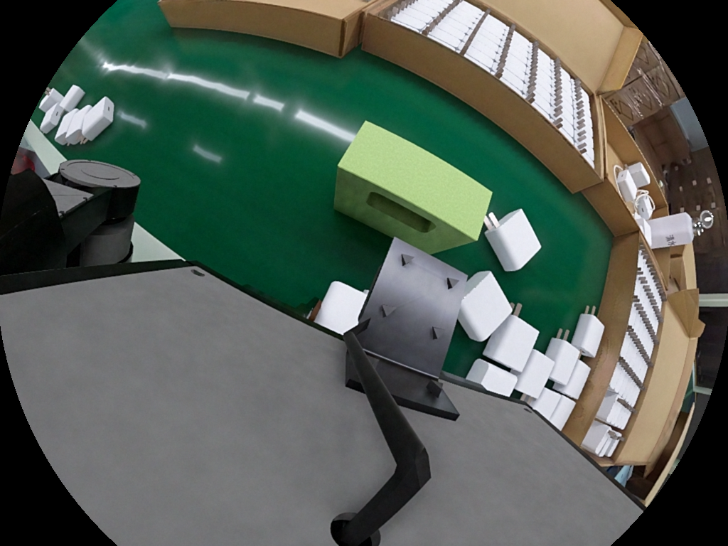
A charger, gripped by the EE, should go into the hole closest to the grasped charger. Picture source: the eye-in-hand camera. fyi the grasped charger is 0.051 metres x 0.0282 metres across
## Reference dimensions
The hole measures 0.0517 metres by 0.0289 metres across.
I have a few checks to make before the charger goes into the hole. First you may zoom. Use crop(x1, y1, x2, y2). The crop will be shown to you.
crop(260, 140, 480, 360)
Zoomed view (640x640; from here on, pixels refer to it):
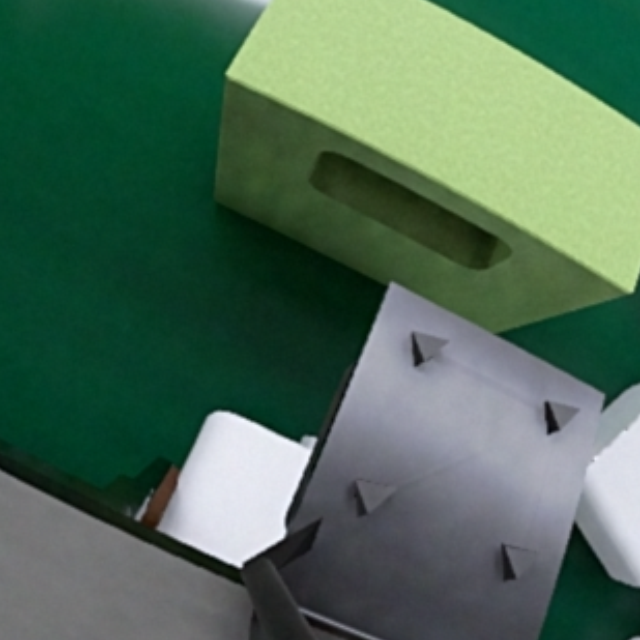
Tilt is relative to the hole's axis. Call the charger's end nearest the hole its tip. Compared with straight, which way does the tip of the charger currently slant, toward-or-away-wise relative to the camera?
Away from the camera
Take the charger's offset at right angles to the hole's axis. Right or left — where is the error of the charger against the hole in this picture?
Right
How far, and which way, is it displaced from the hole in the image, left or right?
3.0 mm right
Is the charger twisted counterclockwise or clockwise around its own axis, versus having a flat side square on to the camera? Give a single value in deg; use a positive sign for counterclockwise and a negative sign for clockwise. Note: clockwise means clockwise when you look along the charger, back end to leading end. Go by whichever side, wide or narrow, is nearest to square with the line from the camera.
-8
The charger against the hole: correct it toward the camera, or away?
toward the camera
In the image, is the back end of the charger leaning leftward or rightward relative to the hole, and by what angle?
Rightward, 2°
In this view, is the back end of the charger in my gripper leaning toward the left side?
No
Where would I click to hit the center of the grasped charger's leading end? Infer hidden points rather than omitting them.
[303, 469]
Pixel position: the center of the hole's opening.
[407, 214]
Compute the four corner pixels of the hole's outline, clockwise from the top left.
[321, 143], [522, 250], [476, 274], [302, 184]
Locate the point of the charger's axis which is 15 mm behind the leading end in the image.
[279, 525]
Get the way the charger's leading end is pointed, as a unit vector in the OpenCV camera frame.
[0.36, -0.83, 0.43]
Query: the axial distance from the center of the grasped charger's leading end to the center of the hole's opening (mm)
65.8 mm
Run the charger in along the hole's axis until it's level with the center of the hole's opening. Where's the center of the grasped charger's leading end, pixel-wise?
[414, 228]
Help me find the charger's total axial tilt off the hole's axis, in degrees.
20 degrees
